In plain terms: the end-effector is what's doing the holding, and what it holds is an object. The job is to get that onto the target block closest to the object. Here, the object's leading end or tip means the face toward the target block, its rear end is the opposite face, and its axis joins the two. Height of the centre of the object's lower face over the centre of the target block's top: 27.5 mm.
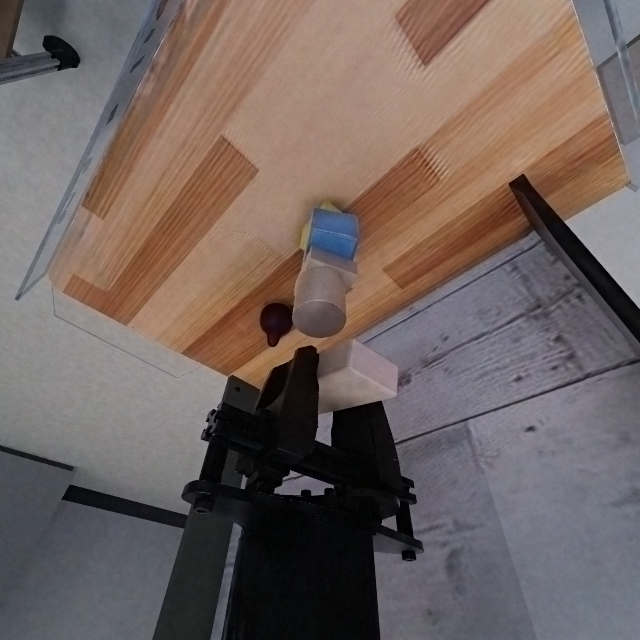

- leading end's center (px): (330, 368)
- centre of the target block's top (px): (319, 320)
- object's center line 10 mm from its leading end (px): (327, 387)
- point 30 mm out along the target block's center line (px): (316, 365)
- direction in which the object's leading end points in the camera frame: [0.18, -0.81, 0.56]
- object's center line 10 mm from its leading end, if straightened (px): (330, 385)
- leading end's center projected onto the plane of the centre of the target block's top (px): (331, 328)
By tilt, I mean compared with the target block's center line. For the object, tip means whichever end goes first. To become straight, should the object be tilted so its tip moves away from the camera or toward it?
It should be tilted so its tip moves away from the camera.
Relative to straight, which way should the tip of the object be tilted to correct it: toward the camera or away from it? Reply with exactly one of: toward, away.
away
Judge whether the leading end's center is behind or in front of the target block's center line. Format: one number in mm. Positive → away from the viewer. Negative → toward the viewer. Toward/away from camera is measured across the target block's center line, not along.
6
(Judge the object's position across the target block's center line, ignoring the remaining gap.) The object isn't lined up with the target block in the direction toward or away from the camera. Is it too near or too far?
Too far
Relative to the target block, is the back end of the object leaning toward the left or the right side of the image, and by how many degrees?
Toward the left side, 8 degrees
